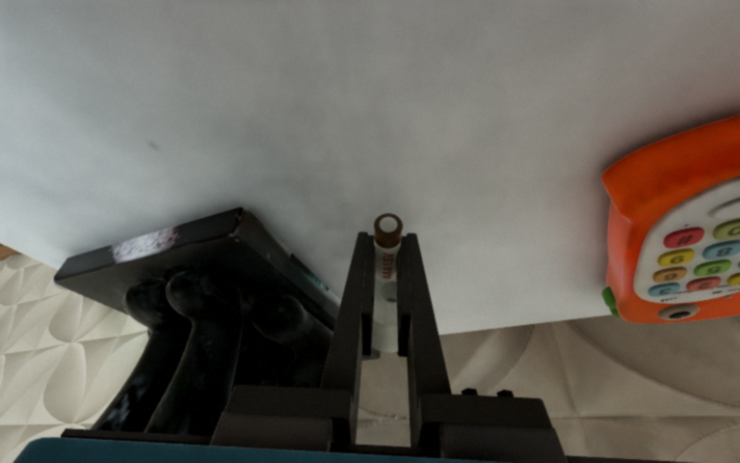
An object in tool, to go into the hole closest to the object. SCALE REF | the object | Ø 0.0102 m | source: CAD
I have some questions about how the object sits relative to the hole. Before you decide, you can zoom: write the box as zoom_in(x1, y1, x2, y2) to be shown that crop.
zoom_in(310, 210, 430, 330)
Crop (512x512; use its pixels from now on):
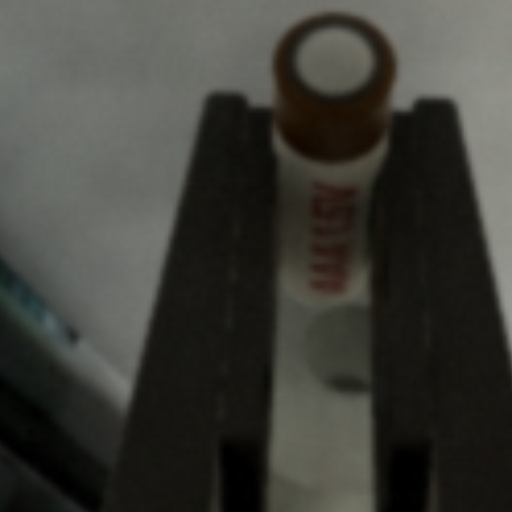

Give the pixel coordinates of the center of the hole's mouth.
[352, 347]

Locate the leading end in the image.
[323, 263]

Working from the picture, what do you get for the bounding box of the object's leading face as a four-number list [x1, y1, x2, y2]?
[275, 220, 370, 308]

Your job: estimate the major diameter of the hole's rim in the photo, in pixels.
101

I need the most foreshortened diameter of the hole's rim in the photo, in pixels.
89

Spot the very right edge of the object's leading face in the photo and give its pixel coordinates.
[370, 269]

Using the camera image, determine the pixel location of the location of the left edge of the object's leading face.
[276, 258]

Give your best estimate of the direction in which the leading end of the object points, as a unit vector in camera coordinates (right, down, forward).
[0.02, 0.49, 0.87]

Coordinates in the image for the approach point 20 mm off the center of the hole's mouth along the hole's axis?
[364, 254]

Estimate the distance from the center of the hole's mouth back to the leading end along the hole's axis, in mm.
12

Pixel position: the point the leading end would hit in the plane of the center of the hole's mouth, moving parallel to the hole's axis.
[318, 317]

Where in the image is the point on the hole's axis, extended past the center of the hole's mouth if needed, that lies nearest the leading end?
[358, 295]

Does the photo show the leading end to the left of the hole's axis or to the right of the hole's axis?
Left

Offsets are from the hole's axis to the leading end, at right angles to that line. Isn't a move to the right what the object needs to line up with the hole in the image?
Yes

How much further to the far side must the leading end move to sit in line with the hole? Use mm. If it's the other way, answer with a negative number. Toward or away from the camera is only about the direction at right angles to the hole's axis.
-3

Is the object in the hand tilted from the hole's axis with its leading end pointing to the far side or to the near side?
Far side
